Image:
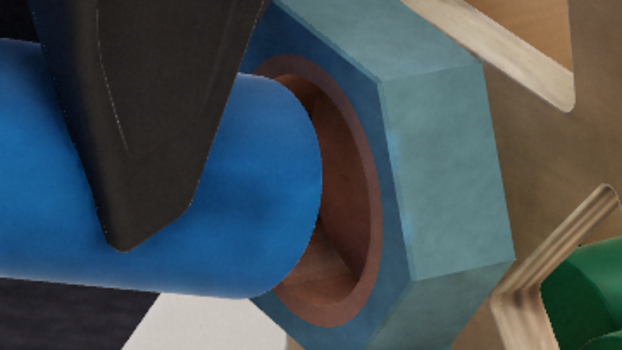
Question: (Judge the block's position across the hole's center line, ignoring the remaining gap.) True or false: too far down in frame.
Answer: False

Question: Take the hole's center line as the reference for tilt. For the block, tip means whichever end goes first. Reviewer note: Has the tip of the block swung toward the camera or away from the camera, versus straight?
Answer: The tip has swung 13° away from the camera.

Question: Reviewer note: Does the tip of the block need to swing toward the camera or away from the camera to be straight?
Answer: The tip needs to swing 13° toward the camera.

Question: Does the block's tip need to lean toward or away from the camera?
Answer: It needs to lean toward the camera.

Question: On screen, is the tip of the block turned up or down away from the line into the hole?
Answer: down

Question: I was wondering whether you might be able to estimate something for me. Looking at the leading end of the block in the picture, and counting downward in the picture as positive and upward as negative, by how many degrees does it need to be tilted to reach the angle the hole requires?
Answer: -14°
